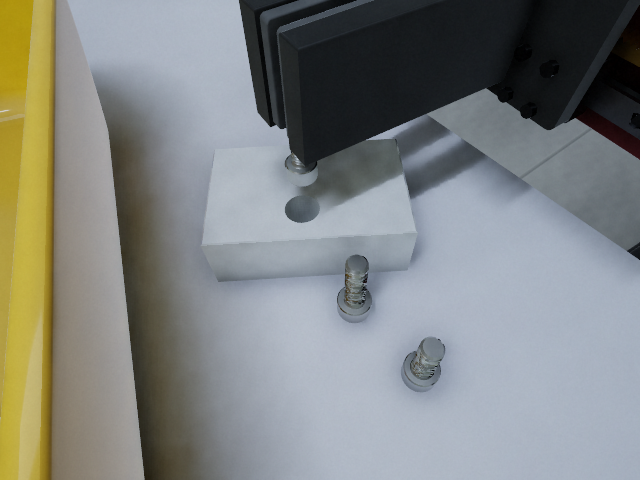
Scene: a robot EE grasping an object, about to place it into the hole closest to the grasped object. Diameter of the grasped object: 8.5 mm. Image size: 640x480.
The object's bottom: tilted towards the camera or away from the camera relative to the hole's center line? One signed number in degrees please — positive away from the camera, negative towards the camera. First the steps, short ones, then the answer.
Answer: Bottom at [302, 176]
10 mm back along its center line: [300, 149]
If it were straight, that would be at [299, 149]
The difference has a component of 0.6 px towards the camera
At about 2.68 px/mm, that's 0.6 / 2.68 = 0.2 mm
Its upper end leans asin(0.2 / 10) = 1° that way, so its bottom points away from the camera
So: +1
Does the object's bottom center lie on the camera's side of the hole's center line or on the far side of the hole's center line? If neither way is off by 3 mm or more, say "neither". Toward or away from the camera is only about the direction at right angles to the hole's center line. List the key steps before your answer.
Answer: Bottom at [302, 176], hole at [302, 208]
Gap along the axis ≈ 8.6 mm
Pushed straight in, it lands at [304, 196]
Its miss has a component of 12.2 px away from the camera
Scale that way ≈ 2.62 px/mm
Offset = 12.2 / 2.62 = 4.7 mm
So: far side
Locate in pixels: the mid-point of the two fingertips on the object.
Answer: [278, 86]
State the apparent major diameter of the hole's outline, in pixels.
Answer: 35
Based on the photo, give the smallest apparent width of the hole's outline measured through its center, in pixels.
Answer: 27
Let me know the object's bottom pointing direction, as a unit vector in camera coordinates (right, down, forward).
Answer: [0.03, 0.55, 0.83]
